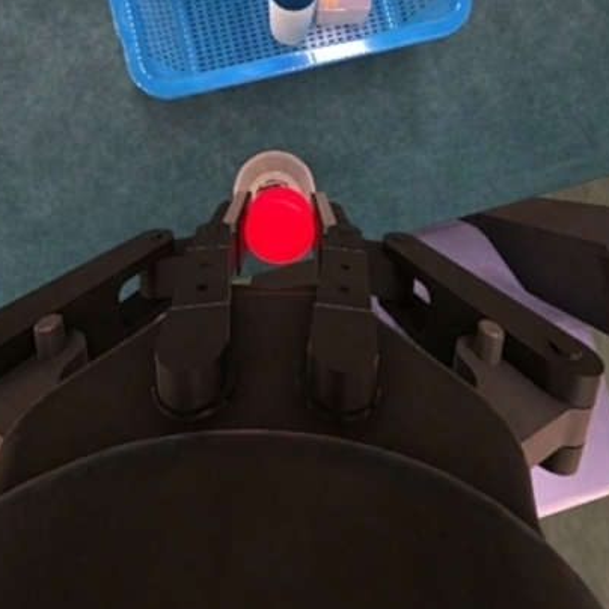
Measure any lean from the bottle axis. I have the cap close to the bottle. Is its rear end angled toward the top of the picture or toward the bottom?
Bottom
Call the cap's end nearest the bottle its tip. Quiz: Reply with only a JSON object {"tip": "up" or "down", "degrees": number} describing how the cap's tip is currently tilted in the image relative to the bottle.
{"tip": "up", "degrees": 18.0}
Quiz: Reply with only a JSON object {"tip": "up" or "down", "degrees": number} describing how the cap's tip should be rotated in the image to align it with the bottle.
{"tip": "down", "degrees": 18.0}
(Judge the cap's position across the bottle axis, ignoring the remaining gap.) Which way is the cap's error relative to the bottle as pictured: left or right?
Right
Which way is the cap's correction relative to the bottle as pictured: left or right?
Left
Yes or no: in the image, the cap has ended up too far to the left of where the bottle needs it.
No
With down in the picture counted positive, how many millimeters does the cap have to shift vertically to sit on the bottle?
-2 mm
